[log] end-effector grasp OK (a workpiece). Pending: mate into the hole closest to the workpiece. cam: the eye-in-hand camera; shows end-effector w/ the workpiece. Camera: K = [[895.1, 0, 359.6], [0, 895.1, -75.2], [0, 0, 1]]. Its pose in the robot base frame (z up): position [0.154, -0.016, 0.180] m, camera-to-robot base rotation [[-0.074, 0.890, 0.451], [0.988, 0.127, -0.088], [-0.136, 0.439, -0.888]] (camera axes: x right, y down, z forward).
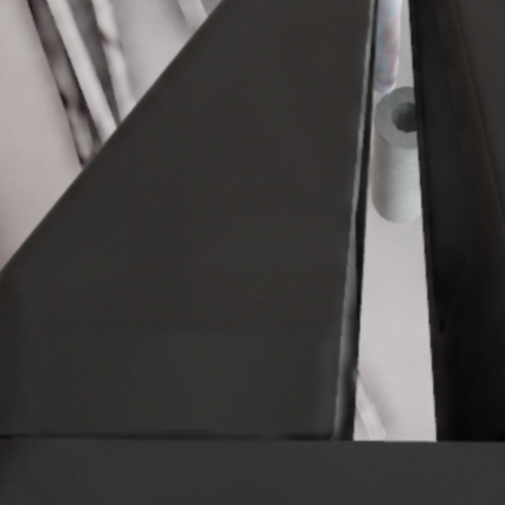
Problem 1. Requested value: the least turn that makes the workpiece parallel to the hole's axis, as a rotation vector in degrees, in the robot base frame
[0, 0, -1]
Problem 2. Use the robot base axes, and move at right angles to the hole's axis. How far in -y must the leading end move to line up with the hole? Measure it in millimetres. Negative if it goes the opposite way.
-5.6
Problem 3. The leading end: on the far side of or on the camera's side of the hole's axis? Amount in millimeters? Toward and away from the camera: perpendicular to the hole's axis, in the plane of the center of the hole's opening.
5.6 mm to the far side
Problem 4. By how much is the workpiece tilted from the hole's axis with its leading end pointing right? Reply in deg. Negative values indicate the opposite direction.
1
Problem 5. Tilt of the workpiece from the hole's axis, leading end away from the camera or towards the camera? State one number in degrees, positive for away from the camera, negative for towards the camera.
0
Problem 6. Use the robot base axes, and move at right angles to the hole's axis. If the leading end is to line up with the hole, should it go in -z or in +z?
+z
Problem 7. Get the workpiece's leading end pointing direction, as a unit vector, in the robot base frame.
[0.89, 0.01, -0.46]
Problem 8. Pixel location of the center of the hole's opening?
(408, 117)
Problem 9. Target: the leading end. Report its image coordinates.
(383, 83)
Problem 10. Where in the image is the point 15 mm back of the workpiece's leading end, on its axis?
(384, 46)
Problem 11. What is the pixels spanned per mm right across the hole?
5.2
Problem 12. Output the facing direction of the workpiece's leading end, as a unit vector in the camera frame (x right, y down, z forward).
[0.01, 0.59, 0.81]
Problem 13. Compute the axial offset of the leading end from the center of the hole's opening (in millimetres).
2.1
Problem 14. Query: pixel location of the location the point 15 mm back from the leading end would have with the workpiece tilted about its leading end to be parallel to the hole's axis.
(385, 46)
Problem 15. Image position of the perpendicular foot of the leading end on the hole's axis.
(408, 112)
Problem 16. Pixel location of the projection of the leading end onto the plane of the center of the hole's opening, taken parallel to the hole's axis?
(383, 88)
